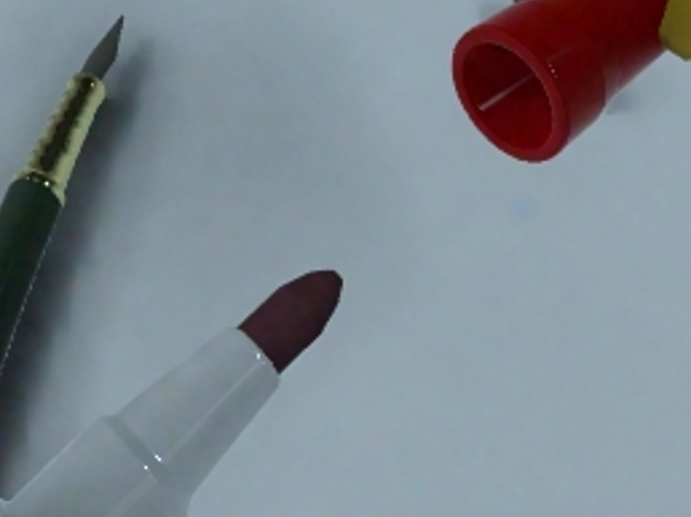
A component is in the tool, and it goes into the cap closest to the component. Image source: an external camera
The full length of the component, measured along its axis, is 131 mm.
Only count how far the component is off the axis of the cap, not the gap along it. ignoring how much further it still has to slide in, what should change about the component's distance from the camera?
make it farther

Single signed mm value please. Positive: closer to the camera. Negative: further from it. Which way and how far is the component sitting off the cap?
4

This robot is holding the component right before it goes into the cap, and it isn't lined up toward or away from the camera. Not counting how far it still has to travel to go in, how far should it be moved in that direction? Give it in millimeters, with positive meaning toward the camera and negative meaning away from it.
-4 mm

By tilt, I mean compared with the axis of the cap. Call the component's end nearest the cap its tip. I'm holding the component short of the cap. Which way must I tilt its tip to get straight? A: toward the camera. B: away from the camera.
B

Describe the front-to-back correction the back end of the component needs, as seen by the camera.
Leaning toward the camera

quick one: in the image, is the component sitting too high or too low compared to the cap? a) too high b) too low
b

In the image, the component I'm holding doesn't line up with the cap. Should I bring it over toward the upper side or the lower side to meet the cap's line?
upper

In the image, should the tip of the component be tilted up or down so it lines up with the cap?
down

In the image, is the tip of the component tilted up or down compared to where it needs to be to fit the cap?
up

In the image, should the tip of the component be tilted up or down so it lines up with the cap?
down
